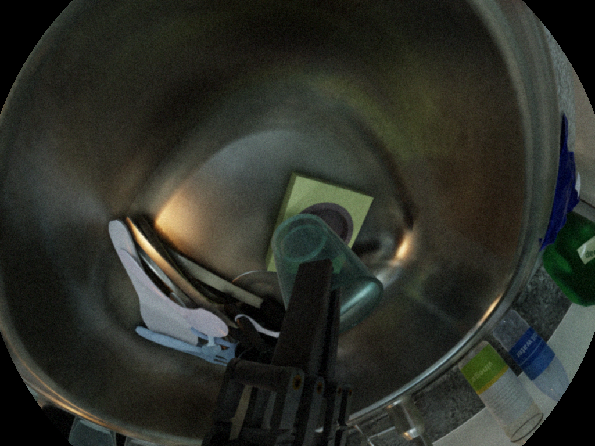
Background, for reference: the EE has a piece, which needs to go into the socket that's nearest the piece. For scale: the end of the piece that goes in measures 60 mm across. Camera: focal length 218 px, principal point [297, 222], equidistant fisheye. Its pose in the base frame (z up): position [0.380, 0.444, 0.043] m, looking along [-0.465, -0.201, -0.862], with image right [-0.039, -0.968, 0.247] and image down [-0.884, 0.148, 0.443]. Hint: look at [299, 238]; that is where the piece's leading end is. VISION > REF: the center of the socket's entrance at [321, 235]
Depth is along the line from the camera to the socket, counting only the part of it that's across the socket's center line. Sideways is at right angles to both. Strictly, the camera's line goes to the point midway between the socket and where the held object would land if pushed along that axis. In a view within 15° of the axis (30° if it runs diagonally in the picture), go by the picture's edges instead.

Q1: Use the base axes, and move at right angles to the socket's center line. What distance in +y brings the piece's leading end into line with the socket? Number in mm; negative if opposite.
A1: -25

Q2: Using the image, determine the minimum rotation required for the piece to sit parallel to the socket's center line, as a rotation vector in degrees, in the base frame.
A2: [-3, 7, 0]

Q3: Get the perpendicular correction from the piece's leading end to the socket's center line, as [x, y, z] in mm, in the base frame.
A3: [-5.5, -24.9, 0.0]

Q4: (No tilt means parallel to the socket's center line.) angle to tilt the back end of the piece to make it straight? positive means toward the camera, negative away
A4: +8°

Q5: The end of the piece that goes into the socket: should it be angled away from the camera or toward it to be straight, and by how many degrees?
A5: Away from the camera, 8°

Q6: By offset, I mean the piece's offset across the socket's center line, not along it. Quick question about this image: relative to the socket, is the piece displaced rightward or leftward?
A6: It's displaced leftward.

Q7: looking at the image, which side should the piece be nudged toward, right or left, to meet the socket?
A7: right

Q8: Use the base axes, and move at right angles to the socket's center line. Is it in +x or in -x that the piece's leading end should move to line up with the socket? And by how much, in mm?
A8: 5 mm -x

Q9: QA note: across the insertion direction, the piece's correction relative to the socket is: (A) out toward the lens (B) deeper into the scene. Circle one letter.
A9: B
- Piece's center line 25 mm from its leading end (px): [308, 254]
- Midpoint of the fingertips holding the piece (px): [320, 274]
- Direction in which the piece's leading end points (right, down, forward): [-0.30, -0.54, 0.79]
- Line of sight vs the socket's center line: 37°
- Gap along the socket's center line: 6 mm
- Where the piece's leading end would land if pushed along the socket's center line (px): [298, 235]
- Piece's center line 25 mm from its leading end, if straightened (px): [307, 252]
